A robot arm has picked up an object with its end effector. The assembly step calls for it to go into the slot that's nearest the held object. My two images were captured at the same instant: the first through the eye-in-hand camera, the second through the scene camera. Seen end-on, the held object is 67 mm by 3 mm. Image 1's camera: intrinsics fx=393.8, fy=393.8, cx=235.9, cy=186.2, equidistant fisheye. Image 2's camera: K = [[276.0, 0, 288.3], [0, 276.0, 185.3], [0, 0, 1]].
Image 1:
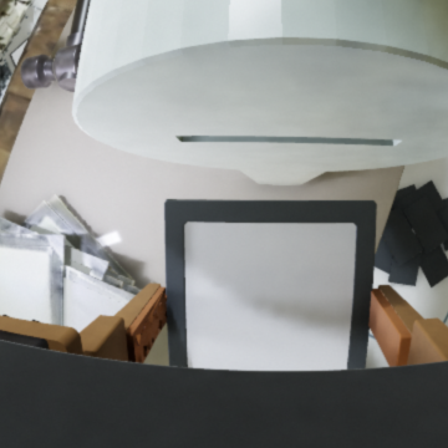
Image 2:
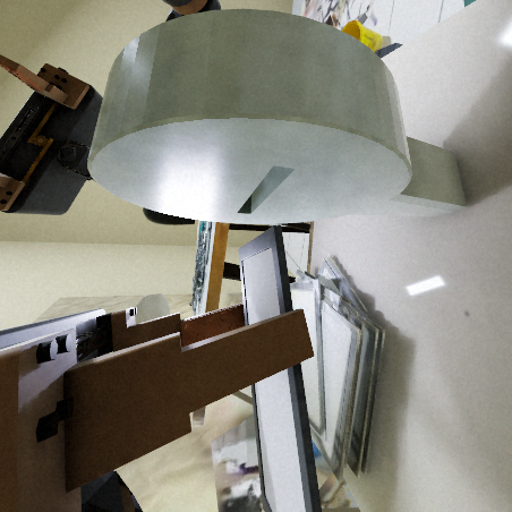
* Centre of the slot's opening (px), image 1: (289, 139)
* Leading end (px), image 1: (270, 200)
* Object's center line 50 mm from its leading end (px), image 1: (267, 350)
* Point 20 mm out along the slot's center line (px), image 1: (289, 202)
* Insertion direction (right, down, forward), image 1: [0.03, -0.99, 0.12]
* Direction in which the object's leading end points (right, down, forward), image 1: [0.00, -1.00, -0.02]
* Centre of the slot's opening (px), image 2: (259, 196)
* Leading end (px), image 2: (255, 239)
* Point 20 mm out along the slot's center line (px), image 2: (258, 239)
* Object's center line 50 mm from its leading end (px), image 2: (268, 361)
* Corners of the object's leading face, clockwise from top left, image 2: (238, 248), (273, 225), (281, 224), (243, 248)
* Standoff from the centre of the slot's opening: 19.3 mm
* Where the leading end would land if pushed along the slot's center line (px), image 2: (256, 199)
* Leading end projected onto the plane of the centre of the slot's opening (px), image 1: (271, 139)
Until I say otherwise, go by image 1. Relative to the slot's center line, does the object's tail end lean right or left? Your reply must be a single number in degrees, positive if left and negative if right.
-1
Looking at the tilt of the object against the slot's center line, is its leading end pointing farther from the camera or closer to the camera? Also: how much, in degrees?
Closer, 8 degrees
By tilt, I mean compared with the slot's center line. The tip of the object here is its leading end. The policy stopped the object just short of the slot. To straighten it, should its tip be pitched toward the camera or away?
Its tip should be pitched away from the camera.
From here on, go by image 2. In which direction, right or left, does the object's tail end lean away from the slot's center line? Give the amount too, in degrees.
Right, 8 degrees
